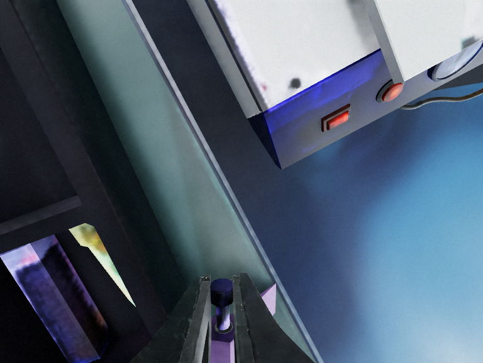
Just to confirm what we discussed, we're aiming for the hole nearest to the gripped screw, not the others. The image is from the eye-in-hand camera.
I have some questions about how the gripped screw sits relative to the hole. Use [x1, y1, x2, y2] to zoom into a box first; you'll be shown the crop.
[160, 253, 270, 363]
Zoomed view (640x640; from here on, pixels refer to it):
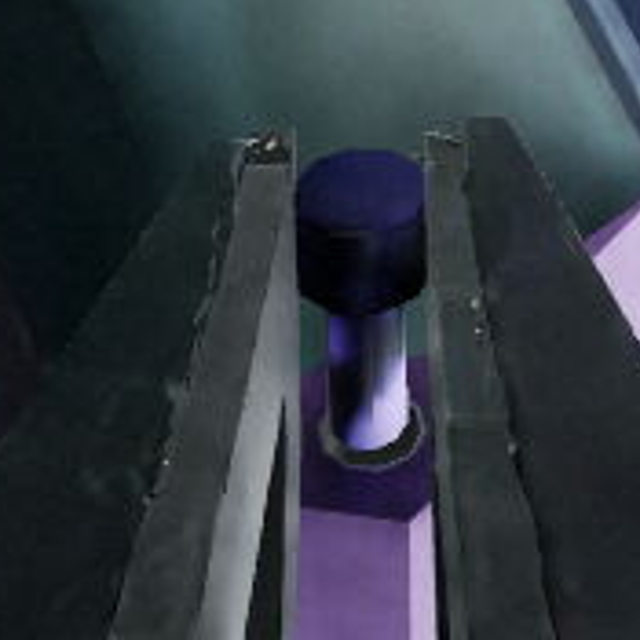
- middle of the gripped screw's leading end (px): (367, 425)
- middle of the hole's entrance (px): (372, 429)
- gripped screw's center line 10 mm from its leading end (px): (363, 286)
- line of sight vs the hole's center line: 49°
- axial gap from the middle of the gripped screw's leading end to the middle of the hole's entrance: 2 mm
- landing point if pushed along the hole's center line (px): (368, 451)
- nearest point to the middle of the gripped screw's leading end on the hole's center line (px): (371, 403)

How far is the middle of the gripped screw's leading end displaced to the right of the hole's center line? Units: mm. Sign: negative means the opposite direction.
0

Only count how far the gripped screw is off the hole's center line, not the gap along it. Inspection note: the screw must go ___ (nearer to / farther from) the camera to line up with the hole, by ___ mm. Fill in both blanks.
Farther from, 2 mm

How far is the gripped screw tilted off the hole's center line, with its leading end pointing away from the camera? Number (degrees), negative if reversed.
0
